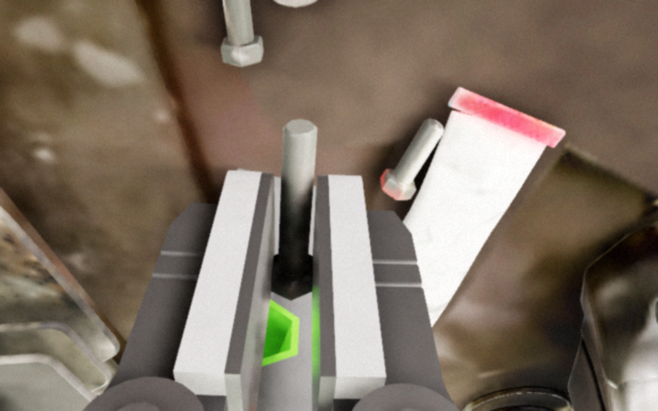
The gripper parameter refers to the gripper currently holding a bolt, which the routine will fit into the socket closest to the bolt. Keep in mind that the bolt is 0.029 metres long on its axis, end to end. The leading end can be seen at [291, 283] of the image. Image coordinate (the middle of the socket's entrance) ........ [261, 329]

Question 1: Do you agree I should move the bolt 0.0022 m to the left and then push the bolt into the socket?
No. Tilt the bolt's tail end 14° to the right and 5° nearer to the camera, pivoting on its leading end. Then make that move, and guide it straight in.

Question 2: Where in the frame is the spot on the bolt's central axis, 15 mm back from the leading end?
[294, 212]

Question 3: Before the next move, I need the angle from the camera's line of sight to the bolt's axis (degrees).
48°

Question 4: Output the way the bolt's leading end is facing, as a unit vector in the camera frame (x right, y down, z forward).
[-0.07, 0.84, 0.55]

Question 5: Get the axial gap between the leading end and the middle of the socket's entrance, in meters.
0.0145 m

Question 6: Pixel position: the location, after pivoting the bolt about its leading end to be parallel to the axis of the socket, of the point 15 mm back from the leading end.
[315, 222]

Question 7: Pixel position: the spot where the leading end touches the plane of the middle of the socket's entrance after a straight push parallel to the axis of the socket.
[273, 332]
